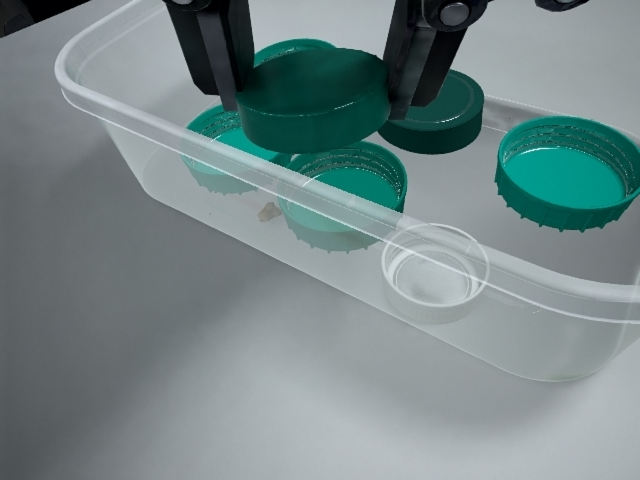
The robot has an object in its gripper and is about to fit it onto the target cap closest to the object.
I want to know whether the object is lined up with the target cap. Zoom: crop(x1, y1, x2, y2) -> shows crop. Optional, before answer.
crop(170, 30, 440, 300)
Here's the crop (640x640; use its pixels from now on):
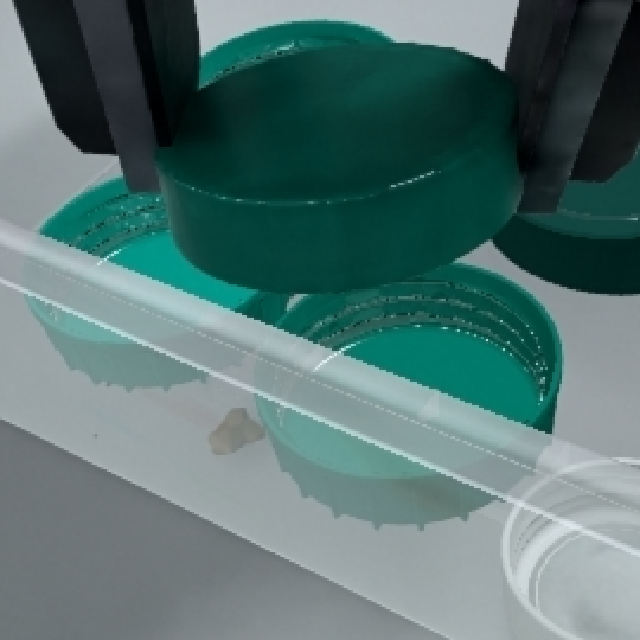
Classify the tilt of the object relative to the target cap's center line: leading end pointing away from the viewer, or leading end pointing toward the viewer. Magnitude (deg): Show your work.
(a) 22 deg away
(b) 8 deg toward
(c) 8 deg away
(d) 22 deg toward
If it were straight, the object would be seen about 55° from end-on
It's seen about 63° from end-on
Its top leans 63 - 55 = 8° away from the viewer, so its leading end points toward the viewer
=> b
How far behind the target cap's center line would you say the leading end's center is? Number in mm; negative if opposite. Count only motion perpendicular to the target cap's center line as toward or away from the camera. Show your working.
Leading end at [345, 197], target cap at [404, 358]
Gap along the axis ≈ 23.4 mm
Pushed straight on, it lands at [367, 345]
Its miss has a component of 18.6 px away from the viewer
Scale that way ≈ 5.22 px/mm
Offset = 18.6 / 5.22 = 3.6 mm
=> 3.6
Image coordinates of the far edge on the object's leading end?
[338, 123]
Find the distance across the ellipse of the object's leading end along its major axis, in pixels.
356 px
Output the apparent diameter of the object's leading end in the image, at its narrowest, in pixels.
168 px
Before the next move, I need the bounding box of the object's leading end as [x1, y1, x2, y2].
[171, 120, 524, 295]
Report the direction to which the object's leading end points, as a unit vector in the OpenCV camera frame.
[0.13, 0.73, 0.67]
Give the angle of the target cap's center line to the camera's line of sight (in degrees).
46 deg
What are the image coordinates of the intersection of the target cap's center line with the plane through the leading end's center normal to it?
[387, 210]
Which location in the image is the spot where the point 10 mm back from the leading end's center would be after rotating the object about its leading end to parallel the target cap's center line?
[334, 121]
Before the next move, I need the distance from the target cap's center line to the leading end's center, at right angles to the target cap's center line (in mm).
5.8 mm
